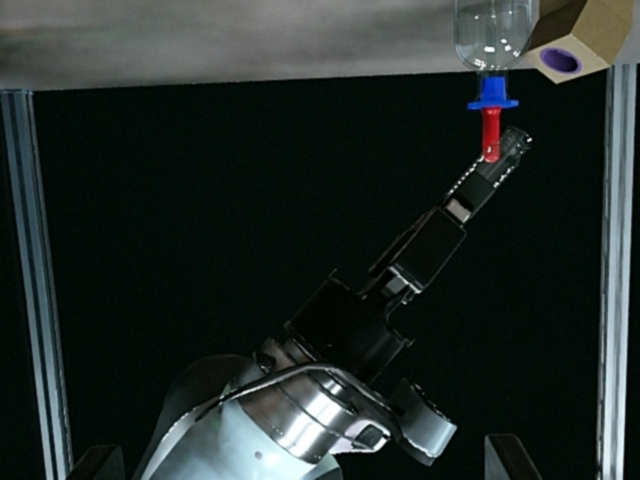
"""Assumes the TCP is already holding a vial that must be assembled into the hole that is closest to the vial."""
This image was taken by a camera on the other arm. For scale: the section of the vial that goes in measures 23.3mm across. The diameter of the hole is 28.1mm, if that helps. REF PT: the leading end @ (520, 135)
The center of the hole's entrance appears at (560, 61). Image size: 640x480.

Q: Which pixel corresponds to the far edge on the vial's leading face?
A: (517, 140)
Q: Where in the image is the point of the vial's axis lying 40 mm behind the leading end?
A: (486, 174)
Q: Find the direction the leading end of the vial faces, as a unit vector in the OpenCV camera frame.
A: [0.66, -0.75, 0.05]
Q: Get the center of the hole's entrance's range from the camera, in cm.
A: 53.6 cm
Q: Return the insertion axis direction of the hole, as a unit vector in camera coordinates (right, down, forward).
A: [0.49, -0.87, 0.10]
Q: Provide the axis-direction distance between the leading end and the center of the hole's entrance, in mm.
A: 72.6 mm
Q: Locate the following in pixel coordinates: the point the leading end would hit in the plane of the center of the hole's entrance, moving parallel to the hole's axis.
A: (562, 56)
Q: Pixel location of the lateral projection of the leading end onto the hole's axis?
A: (518, 139)
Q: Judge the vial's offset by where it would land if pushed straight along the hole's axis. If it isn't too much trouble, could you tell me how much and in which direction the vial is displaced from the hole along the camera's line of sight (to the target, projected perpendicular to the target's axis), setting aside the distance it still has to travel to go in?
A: 8.1 mm toward the camera
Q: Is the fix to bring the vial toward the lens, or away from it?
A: Away from the lens, 8.1 mm.
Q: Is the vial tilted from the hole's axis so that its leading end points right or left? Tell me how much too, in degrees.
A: Right, 13 deg
